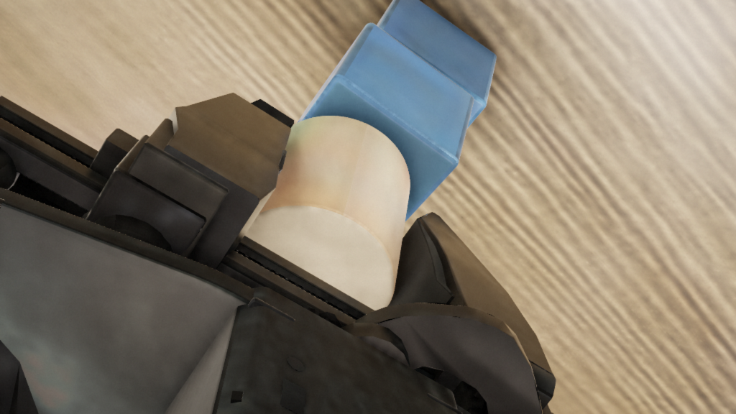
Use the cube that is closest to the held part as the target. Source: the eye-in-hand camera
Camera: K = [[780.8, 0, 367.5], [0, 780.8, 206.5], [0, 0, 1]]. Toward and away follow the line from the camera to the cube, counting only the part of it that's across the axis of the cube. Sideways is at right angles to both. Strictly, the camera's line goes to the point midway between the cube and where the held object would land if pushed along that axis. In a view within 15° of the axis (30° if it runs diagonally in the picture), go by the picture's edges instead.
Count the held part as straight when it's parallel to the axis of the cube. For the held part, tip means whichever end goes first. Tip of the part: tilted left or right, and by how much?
Left by 5.4°

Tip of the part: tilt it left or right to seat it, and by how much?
Right by 5.4°

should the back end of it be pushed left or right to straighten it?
left

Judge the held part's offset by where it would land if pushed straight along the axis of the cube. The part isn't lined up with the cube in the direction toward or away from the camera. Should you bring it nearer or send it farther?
Nearer

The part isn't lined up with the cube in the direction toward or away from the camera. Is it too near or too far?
Too far

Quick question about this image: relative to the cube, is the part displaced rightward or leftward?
It's displaced leftward.

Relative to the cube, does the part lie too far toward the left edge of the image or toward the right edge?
It lies too far toward the left edge.

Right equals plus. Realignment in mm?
2.9 mm
